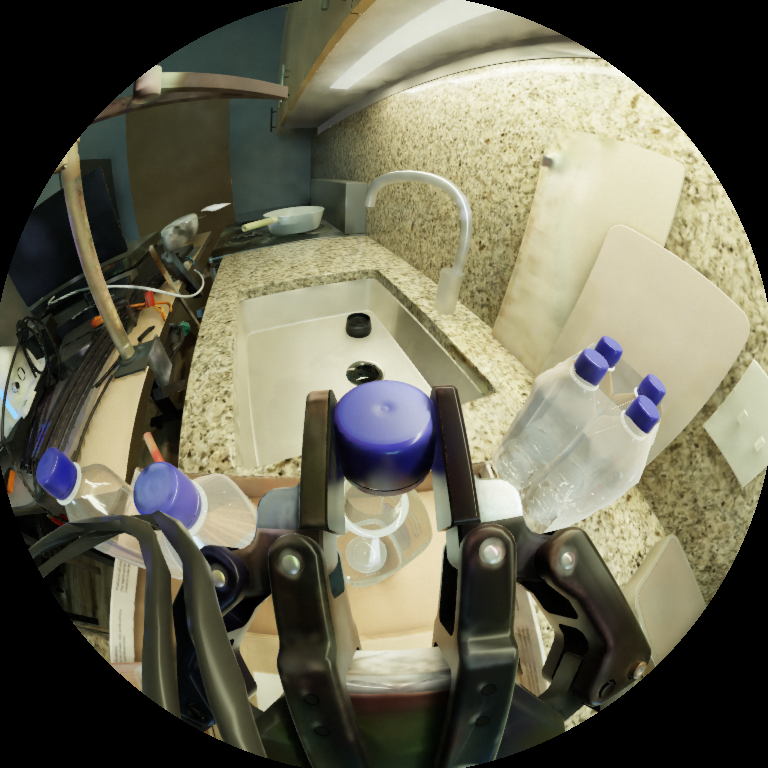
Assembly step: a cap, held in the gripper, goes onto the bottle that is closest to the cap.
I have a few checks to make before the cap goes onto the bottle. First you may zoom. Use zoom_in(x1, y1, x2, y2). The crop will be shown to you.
zoom_in(280, 350, 480, 550)
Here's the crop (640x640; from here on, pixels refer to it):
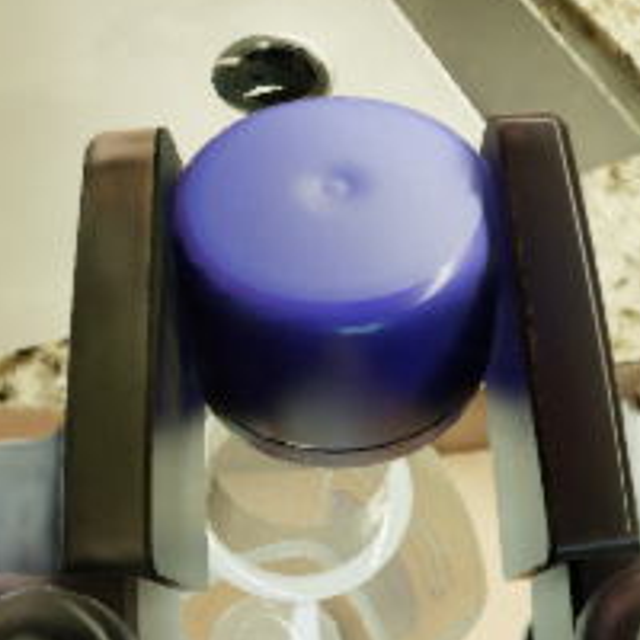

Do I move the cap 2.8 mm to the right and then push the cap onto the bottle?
Not yet. That move goes the wrong way. Swing the cap's back end 6.3° to the right and 6.6° toward the viewer, pivoting on its lower end. Move the cap 2.8 mm to the left. Then guide it straight on.
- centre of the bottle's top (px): (301, 439)
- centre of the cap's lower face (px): (339, 345)
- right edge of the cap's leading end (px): (487, 353)
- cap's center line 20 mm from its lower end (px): (335, 202)
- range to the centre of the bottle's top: 10.9 cm
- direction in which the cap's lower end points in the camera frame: [0.02, 0.79, 0.61]
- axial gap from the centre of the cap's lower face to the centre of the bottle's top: 24.3 mm
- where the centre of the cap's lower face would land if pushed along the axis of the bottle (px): (323, 440)
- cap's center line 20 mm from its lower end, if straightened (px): (358, 225)
